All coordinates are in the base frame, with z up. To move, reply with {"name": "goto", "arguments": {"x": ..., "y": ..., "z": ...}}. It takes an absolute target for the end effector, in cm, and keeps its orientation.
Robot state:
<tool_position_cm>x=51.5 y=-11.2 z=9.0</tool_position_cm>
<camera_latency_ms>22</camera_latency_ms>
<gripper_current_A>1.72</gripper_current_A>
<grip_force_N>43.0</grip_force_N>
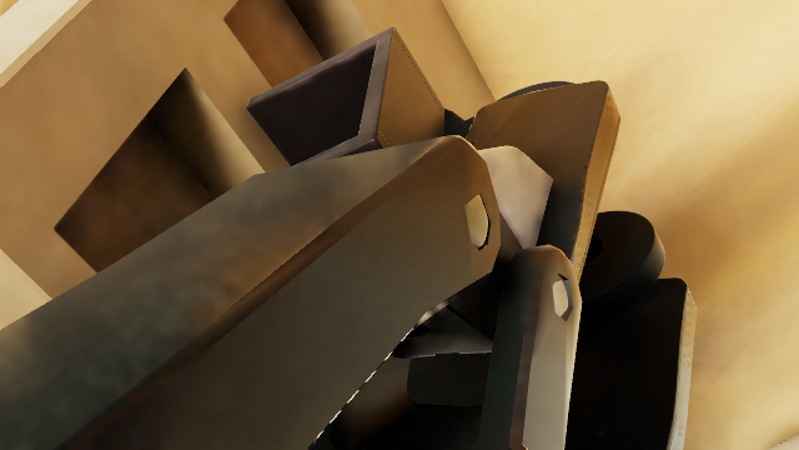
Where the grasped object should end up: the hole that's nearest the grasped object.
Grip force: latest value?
43.0 N
